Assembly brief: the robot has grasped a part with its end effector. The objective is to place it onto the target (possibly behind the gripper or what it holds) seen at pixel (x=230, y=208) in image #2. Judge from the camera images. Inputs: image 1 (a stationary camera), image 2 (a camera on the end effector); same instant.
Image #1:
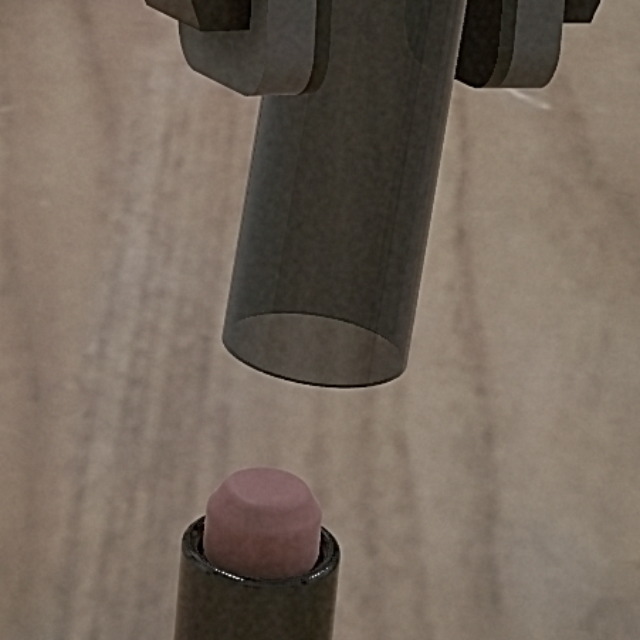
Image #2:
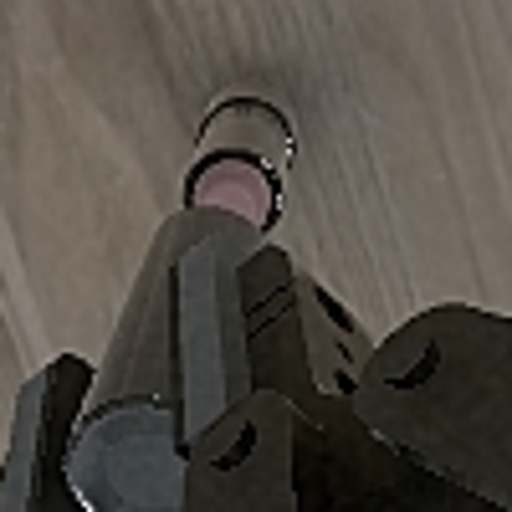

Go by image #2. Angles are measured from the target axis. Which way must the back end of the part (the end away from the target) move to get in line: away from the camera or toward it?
Toward it
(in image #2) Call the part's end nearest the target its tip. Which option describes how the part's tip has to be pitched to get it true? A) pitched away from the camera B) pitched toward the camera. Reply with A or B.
A
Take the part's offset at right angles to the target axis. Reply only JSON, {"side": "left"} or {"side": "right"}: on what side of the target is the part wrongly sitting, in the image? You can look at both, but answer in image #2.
{"side": "left"}
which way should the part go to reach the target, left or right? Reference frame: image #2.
right
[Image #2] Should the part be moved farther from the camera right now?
No
